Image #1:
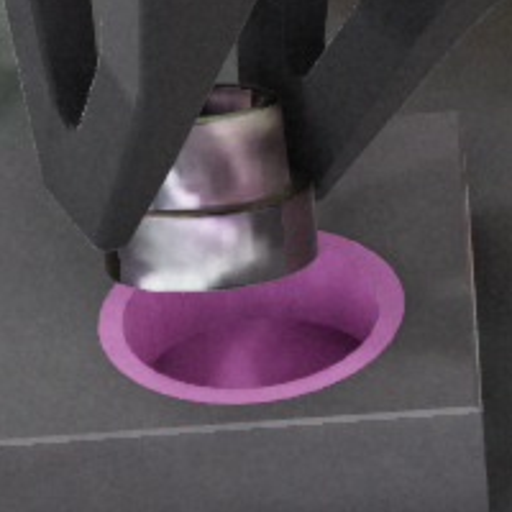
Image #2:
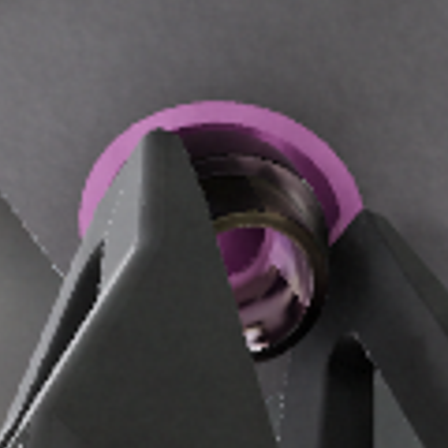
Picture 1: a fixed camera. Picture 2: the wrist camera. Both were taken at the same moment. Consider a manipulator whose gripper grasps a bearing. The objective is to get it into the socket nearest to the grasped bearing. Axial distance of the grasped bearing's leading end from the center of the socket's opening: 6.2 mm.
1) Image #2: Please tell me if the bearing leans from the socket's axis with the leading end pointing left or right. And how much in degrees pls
15 deg left

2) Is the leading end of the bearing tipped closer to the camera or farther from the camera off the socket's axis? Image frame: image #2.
farther

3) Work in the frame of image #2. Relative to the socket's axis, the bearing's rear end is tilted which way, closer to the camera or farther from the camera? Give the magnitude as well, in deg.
12 deg closer

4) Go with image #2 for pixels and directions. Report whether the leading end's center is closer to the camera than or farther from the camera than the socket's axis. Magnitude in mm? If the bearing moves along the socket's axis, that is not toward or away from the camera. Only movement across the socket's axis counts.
3.9 mm closer
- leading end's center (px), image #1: (211, 263)
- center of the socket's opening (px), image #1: (250, 312)
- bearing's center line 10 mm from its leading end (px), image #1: (204, 179)
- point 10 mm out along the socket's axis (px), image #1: (242, 240)
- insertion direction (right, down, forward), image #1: [0.14, 0.82, 0.55]
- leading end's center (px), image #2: (210, 227)
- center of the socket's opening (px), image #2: (221, 230)
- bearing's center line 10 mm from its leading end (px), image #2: (228, 259)
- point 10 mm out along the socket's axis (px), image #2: (214, 274)
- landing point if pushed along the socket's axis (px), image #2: (215, 202)
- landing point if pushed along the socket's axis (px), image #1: (217, 307)
